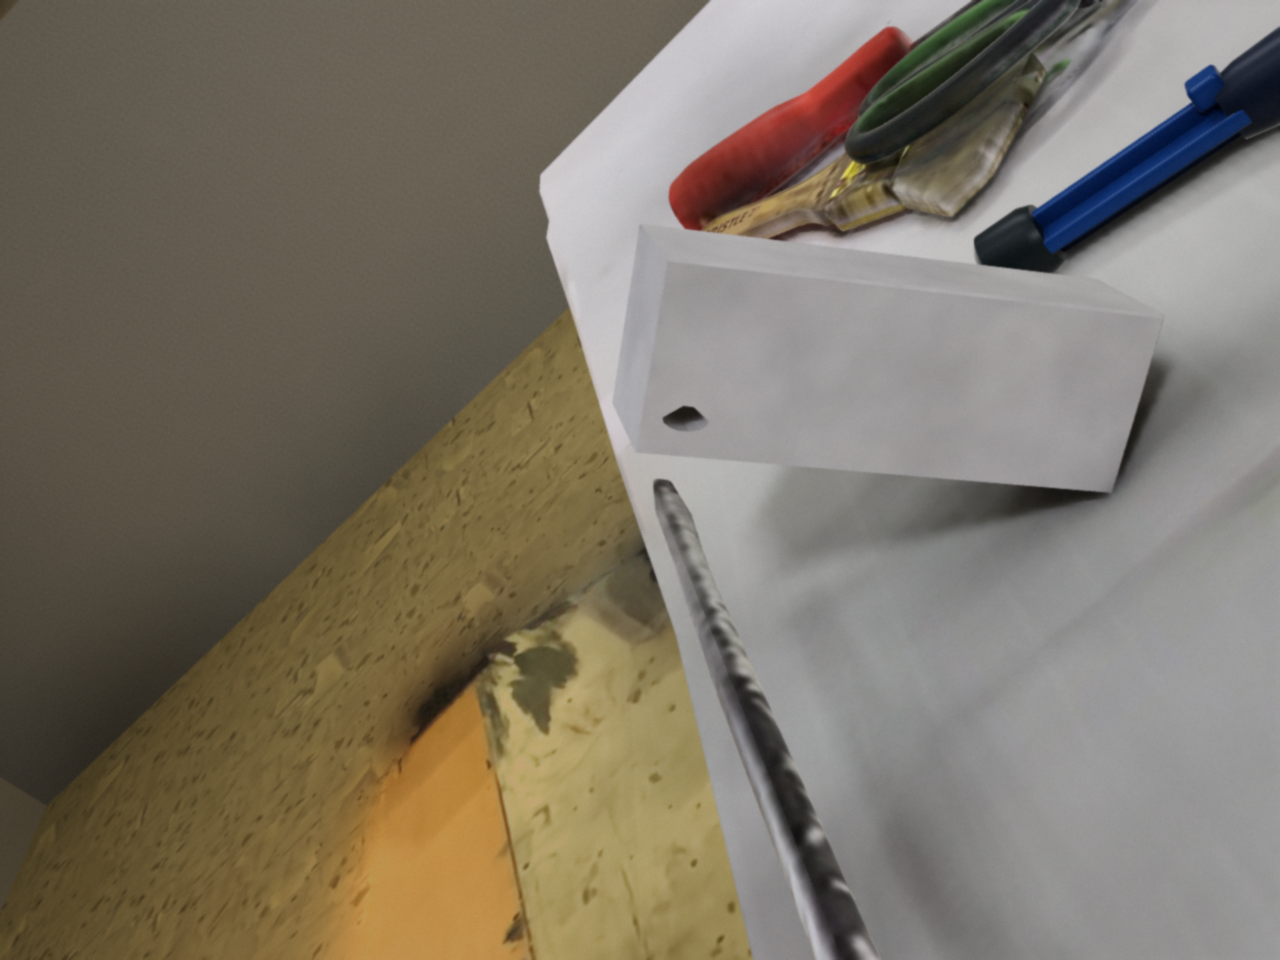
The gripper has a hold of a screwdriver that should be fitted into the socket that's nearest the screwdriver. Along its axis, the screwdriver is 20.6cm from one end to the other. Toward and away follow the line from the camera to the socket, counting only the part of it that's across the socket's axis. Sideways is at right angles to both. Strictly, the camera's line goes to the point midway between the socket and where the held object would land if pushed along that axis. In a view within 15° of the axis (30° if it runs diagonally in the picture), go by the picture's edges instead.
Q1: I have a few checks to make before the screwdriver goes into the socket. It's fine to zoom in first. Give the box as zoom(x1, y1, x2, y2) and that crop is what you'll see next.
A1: zoom(530, 400, 740, 610)
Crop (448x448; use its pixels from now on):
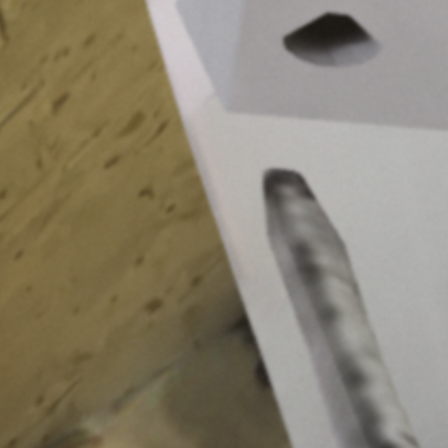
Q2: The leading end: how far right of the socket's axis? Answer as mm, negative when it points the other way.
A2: -8.4
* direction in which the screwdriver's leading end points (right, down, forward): [-0.12, -0.37, 0.92]
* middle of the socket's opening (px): (333, 40)
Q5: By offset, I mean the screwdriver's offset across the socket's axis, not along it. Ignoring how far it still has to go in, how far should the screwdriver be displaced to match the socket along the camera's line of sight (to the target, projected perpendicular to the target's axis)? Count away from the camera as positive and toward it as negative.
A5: -3.2 mm
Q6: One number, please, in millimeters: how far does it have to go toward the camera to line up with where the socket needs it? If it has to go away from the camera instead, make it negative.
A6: +3.2 mm
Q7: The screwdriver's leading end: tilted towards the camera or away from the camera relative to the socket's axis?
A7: away
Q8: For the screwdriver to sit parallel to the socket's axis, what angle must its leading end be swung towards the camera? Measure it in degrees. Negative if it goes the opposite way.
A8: 2
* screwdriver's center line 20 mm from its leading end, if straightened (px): (334, 283)
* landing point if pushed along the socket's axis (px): (256, 124)
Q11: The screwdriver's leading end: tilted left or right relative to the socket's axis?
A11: right
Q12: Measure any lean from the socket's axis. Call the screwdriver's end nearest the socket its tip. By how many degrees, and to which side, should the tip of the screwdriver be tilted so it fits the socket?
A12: 2° to the left
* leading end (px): (281, 173)
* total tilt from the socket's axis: 3°
